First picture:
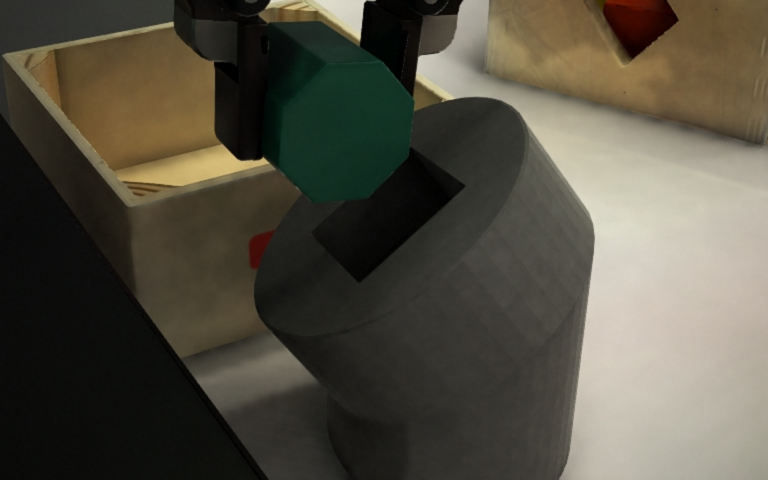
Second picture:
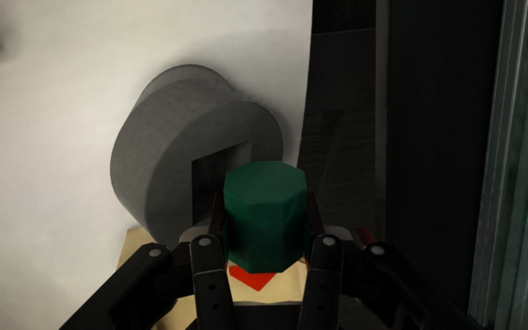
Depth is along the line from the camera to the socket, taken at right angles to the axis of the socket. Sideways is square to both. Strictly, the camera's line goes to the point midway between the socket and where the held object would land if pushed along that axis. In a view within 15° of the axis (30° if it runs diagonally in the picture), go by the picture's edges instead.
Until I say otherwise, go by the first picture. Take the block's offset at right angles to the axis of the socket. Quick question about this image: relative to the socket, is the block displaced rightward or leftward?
It's displaced rightward.
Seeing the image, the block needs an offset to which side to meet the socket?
The left
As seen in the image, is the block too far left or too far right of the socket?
Too far right
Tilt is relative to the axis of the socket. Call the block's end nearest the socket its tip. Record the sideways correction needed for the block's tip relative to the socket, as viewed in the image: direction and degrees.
Left, 3°
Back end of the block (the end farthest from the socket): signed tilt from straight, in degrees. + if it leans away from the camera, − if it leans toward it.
-7°
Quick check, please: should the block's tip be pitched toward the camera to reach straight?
Yes
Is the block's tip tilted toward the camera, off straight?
No.
